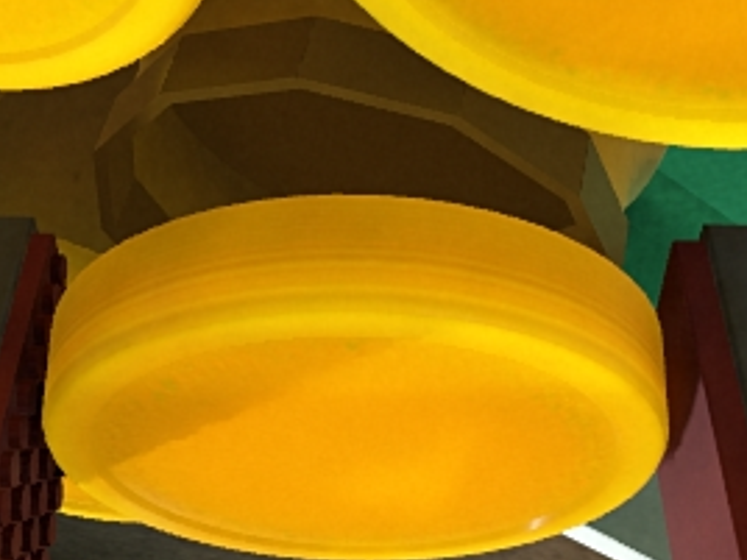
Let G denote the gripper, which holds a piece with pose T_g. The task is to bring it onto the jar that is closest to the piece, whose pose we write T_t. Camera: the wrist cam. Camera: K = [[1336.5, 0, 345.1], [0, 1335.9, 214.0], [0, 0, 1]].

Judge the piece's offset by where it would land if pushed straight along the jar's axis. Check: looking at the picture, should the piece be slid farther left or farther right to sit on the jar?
Farther left
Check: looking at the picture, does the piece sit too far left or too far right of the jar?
Too far right
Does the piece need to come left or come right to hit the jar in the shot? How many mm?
Left, 3.6 mm
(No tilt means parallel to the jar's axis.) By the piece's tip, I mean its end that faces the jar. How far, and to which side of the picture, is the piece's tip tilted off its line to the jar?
12° to the left
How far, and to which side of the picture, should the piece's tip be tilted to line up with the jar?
12° to the right
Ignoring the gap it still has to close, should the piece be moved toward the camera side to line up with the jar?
Yes
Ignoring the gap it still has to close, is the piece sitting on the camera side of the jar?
No
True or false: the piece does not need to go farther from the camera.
True
